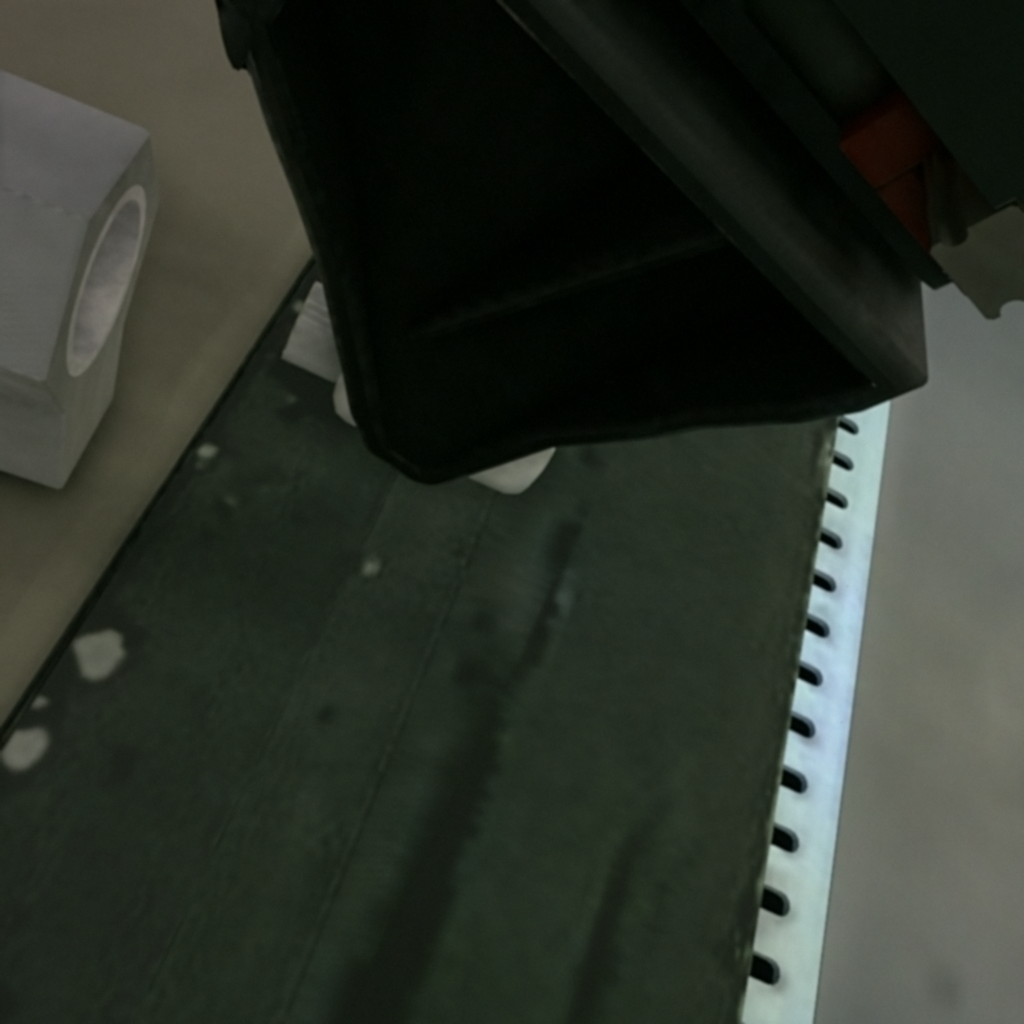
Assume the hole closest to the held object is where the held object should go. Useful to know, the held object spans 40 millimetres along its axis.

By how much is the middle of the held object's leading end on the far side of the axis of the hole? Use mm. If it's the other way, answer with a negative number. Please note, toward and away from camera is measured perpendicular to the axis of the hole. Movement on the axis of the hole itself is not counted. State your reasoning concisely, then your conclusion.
Leading end at (298, 319), hole at (107, 281)
Gap along the axis ≈ 26.1 mm
Pushed straight in, it lands at (114, 249)
Its miss has a component of 4.6 px to the near side
Scale that way ≈ 1.66 px/mm
Offset = 4.6 / 1.66 = 2.8 mm
Answer: -2.8

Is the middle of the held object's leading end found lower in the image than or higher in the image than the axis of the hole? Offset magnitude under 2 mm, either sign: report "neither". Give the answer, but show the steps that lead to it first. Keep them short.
Leading end at (298, 319), hole at (107, 281)
Gap along the axis ≈ 26.1 mm
Pushed straight in, it lands at (114, 249)
Its miss has a component of 32.7 px toward the top of the picture
Scale that way ≈ 7.28 px/mm
Offset = 32.7 / 7.28 = 4.5 mm
Answer: Higher

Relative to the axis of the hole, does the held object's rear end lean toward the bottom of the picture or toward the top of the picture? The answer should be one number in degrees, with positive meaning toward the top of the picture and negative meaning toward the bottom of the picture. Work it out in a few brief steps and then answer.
Leading end at (298, 319)
10 mm back along its center line: (363, 350)
If it were straight, that would be at (365, 345)
The difference has a component of 5.7 px toward the bottom of the picture
At about 6.99 px/mm, that's 5.7 / 6.99 = 0.8 mm
Its rear end leans asin(0.8 / 10) = 5° that way, so its leading end points toward the top of the picture
Answer: -5

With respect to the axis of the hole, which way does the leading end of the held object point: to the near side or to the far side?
Near side
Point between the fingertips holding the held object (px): (372, 370)
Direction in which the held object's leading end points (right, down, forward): [-0.88, -0.39, -0.28]
